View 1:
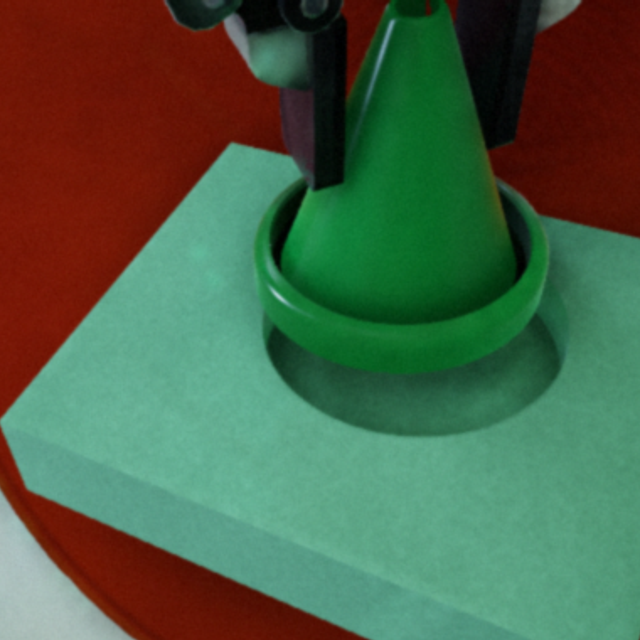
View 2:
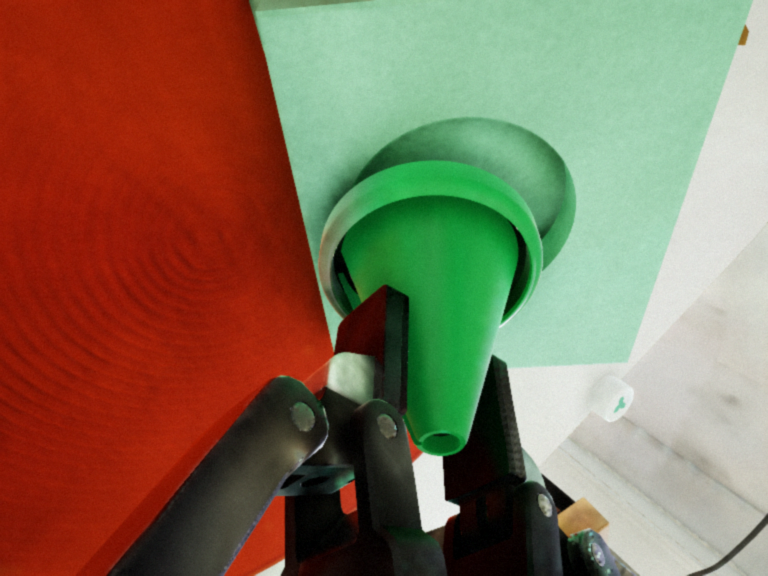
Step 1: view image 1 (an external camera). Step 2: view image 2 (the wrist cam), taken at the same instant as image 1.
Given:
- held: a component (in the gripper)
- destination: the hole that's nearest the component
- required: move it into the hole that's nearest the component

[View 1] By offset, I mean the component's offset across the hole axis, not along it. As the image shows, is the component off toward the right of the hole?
No
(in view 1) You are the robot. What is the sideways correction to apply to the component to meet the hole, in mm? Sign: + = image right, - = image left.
+4.9 mm
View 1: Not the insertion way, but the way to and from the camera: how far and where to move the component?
12.5 mm closer to the camera
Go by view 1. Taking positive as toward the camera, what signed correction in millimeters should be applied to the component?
+12.5 mm
